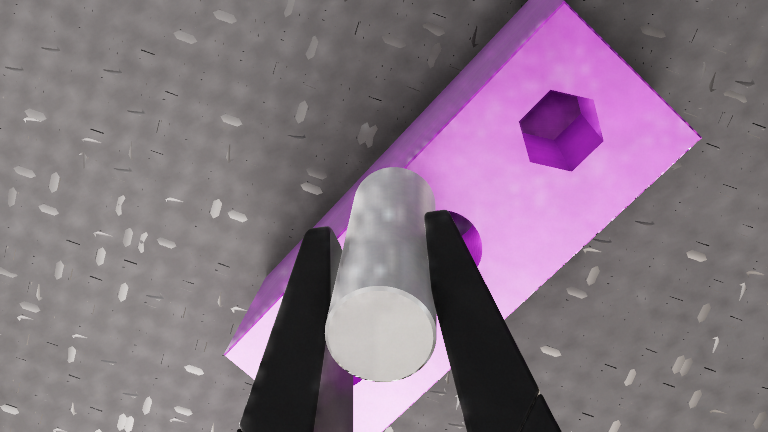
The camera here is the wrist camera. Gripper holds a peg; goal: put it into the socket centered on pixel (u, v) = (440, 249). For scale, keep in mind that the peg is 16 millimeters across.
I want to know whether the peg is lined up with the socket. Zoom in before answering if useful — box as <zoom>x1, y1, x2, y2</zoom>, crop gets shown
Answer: <zoom>200, 0, 610, 410</zoom>
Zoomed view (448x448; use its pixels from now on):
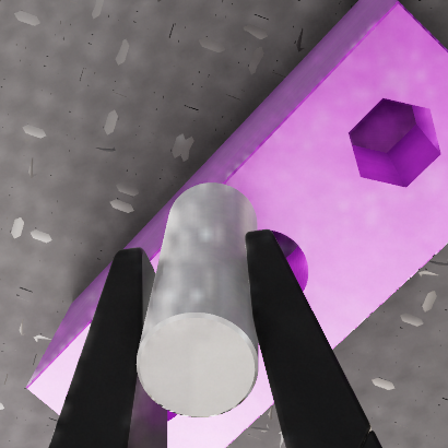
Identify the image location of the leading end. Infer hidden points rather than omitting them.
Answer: (212, 223)
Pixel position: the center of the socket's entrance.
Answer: (263, 272)
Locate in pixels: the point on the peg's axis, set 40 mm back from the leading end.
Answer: (200, 334)
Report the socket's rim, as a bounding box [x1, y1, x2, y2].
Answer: [218, 229, 308, 314]
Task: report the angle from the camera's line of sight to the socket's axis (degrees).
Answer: 20.2 degrees
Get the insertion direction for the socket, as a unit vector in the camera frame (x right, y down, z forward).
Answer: [0.07, -0.31, 0.95]
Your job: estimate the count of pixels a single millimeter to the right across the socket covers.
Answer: 5.1
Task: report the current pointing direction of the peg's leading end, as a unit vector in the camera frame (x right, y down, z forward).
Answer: [0.05, -0.40, 0.92]
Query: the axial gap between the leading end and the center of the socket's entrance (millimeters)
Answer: 11 mm
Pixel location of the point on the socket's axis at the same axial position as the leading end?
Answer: (262, 292)
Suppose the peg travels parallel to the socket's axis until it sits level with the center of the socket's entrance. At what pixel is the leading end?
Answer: (216, 207)
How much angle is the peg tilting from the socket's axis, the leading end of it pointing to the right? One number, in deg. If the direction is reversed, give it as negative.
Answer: -1.4
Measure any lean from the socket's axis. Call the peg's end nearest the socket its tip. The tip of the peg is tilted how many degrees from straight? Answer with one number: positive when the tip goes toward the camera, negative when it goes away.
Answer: +5.4°
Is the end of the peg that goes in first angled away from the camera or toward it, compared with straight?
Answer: toward
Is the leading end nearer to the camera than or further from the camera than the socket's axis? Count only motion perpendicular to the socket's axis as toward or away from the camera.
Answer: nearer
